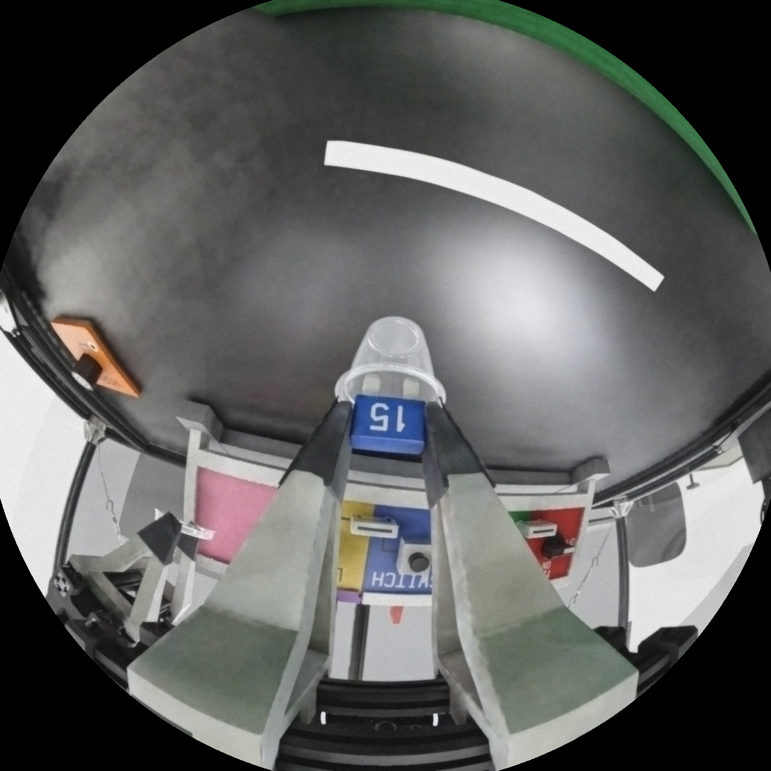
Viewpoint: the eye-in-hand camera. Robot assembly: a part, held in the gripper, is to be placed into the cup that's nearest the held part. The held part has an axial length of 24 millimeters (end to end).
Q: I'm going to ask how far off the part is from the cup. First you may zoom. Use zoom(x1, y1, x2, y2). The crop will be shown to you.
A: zoom(220, 180, 560, 520)
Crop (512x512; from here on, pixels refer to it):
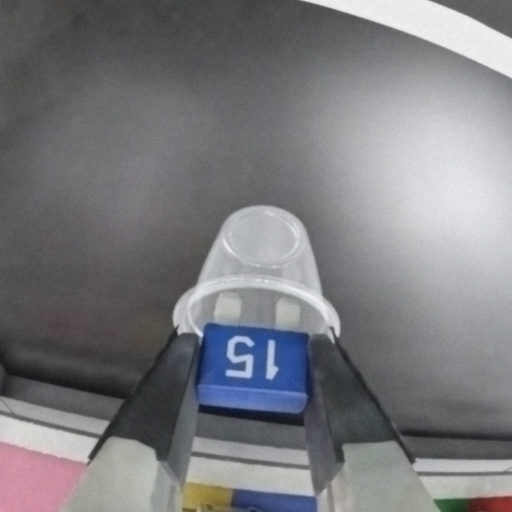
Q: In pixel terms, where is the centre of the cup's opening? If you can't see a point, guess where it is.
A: (255, 333)
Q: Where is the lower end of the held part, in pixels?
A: (259, 294)
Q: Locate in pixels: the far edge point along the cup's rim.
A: (252, 366)
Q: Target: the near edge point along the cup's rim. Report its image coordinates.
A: (259, 288)
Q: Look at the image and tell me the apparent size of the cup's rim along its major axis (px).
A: 144 px
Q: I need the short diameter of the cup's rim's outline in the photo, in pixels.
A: 77 px
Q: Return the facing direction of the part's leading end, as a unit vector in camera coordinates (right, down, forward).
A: [0.08, -0.81, 0.58]
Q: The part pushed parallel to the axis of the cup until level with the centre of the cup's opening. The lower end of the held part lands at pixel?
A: (261, 275)
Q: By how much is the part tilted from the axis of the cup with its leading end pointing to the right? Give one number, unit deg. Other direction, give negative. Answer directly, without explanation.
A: 0
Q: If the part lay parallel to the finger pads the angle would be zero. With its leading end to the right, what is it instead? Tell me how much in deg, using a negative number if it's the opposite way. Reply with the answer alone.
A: 3
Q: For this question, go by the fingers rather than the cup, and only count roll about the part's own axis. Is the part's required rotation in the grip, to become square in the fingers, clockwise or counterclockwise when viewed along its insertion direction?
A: Counterclockwise
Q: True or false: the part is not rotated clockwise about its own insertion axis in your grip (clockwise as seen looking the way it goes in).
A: False
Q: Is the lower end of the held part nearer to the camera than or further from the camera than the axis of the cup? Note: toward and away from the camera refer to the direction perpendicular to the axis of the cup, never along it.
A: Nearer
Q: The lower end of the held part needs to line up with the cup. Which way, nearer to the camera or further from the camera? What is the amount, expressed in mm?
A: Further, 23.4 mm
